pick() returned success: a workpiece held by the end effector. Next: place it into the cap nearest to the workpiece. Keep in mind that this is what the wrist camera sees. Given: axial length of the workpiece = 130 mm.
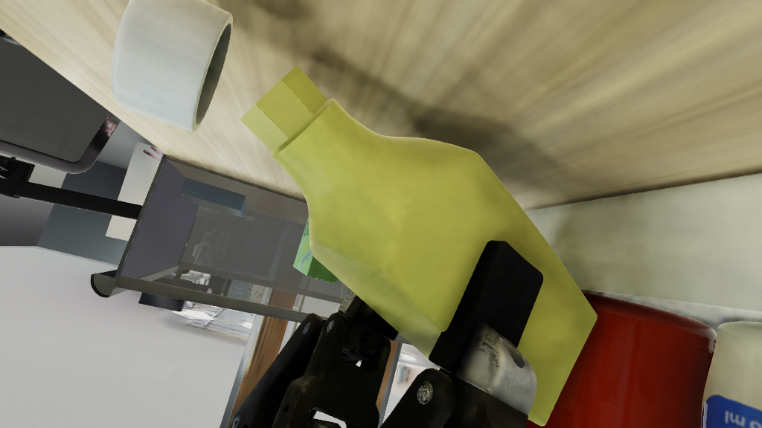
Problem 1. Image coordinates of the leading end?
[268, 92]

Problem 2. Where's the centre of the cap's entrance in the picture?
[213, 75]

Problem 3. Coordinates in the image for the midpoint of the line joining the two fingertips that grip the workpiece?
[458, 243]

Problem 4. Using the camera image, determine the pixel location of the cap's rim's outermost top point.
[229, 22]

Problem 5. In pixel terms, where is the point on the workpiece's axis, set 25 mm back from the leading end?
[333, 160]

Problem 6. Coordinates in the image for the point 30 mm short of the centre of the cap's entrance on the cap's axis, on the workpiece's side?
[338, 128]

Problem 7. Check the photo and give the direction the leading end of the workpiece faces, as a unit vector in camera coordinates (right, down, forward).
[-0.64, -0.67, -0.38]

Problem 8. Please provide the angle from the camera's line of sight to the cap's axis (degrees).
83

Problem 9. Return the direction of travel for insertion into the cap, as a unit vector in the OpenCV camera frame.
[-0.88, -0.30, -0.37]

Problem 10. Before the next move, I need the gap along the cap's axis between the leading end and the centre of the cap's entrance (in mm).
11.9

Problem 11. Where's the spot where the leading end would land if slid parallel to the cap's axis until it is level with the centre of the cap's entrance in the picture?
[221, 72]

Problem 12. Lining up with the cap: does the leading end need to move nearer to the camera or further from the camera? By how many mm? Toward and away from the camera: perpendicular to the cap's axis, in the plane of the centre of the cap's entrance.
13.1 mm nearer

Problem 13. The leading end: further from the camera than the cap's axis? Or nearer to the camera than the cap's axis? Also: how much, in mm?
13.1 mm further

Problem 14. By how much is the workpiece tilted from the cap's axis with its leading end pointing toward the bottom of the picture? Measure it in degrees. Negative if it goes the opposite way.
-25

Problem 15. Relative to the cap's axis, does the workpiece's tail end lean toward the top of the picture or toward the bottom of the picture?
down
